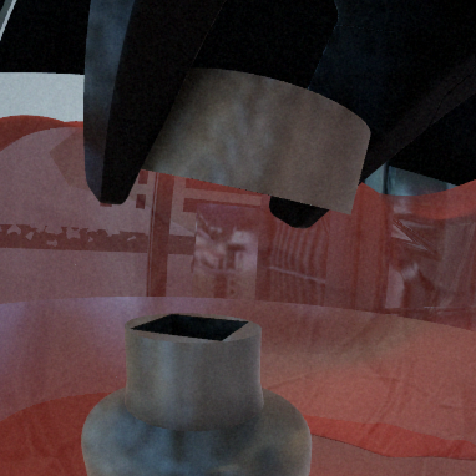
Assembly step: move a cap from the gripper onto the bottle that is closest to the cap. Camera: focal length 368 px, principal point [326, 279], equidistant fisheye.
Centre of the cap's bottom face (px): [238, 188]
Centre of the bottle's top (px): [192, 325]
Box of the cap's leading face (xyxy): [126, 166, 350, 214]
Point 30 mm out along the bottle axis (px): [199, 189]
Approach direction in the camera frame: [-0.07, 1.00, 0.07]
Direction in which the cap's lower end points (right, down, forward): [-0.24, 0.95, 0.18]
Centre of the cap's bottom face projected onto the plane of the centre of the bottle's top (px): [230, 348]
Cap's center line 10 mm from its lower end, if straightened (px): [243, 133]
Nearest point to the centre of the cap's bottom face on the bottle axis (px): [198, 199]

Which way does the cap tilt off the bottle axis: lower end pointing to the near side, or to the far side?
Far side

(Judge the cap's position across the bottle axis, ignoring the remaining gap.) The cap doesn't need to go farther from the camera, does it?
Yes, it does.

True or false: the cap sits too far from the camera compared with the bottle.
False

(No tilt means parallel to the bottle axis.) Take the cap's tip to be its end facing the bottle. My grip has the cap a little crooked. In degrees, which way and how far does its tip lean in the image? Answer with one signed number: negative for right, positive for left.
8°

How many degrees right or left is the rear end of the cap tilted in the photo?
8° right.
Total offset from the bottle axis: 2.00 cm
